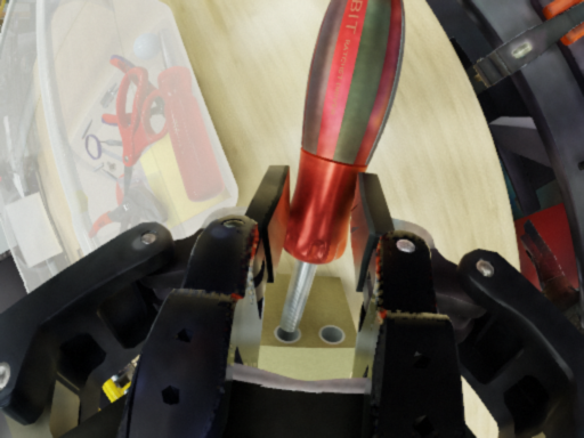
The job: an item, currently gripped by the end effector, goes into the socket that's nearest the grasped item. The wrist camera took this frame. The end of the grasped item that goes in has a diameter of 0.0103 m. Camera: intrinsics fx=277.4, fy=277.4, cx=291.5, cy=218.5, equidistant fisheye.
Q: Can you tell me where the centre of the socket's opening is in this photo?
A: [287, 333]
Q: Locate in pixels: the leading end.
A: [288, 325]
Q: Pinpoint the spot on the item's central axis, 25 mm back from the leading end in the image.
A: [298, 291]
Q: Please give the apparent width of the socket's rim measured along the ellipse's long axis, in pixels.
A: 22
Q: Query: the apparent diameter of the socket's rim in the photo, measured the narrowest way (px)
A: 16
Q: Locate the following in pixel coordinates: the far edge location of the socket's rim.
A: [288, 325]
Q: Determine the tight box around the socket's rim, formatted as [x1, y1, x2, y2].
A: [276, 325, 298, 341]
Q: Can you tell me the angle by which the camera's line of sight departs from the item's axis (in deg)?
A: 43
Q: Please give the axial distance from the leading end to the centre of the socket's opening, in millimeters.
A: 8
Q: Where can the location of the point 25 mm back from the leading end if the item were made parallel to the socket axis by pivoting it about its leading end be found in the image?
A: [293, 289]
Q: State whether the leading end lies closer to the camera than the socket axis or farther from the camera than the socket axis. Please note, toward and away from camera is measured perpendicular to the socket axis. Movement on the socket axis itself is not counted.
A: closer
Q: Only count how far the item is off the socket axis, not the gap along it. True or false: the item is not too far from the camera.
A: True
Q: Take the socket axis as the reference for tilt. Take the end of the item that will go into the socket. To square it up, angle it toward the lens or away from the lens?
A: Toward the lens
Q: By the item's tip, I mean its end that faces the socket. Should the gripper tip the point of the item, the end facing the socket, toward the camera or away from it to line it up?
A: Toward the camera
